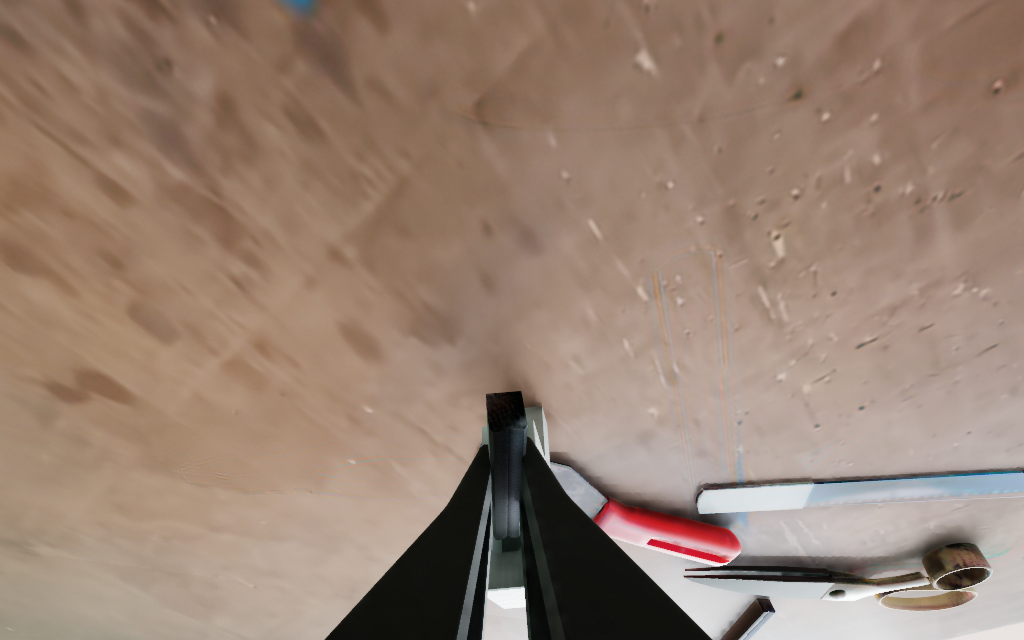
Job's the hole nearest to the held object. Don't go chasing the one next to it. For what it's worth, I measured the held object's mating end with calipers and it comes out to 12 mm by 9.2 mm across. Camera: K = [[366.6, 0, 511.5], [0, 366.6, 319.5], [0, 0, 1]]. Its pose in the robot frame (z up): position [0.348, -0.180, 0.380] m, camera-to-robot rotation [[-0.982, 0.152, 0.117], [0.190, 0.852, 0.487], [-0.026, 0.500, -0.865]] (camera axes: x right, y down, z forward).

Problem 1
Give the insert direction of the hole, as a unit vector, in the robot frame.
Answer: [0.00, 0.96, -0.27]
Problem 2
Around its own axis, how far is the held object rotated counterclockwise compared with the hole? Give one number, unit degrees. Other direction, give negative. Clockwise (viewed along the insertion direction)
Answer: 5
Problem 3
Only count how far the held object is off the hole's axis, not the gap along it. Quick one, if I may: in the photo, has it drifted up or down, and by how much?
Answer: Up, 2.5 mm
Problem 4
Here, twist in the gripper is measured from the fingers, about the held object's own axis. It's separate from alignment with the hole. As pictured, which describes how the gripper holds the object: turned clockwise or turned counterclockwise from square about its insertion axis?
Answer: It's held turned counterclockwise from square.
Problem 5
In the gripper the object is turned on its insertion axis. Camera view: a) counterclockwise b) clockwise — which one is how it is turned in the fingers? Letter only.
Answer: a
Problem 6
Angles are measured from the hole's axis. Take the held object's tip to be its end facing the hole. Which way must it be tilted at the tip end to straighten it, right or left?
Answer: right
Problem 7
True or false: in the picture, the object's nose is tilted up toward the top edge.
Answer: False
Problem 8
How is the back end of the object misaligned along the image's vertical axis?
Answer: Tilted up
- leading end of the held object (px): (505,520)
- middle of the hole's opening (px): (505,530)
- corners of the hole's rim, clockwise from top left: (490,511), (519,508), (521,550), (490,553)
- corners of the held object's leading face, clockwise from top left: (490,504), (516,501), (521,536), (493,540)
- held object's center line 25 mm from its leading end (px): (506,482)
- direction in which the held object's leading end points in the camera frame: [-0.02, 0.79, 0.62]
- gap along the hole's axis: 1.8 mm
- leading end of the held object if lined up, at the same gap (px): (504,528)
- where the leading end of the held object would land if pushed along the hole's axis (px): (506,521)
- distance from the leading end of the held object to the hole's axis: 2.6 mm
